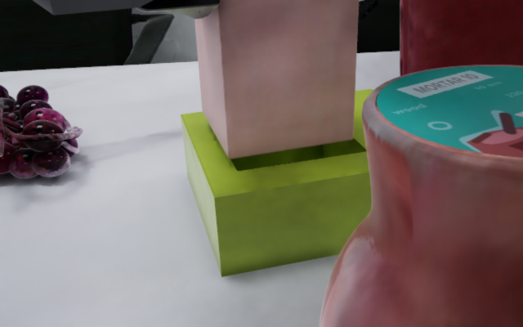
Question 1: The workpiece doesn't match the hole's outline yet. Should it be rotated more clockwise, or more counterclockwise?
It should be rotated more clockwise.
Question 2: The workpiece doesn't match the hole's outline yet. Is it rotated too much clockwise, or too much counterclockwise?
It's rotated too much counterclockwise.
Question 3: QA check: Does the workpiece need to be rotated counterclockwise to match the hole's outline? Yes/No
No
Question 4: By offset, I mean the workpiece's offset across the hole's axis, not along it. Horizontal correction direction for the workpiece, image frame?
right
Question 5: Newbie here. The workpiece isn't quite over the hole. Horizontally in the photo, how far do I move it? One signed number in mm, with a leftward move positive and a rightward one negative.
-5.2 mm
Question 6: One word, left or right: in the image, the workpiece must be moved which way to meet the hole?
right
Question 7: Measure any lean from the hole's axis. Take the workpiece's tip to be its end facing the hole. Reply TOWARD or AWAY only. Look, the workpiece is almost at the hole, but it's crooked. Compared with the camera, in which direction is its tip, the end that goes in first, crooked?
AWAY
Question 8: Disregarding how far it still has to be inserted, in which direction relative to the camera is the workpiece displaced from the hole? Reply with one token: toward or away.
away
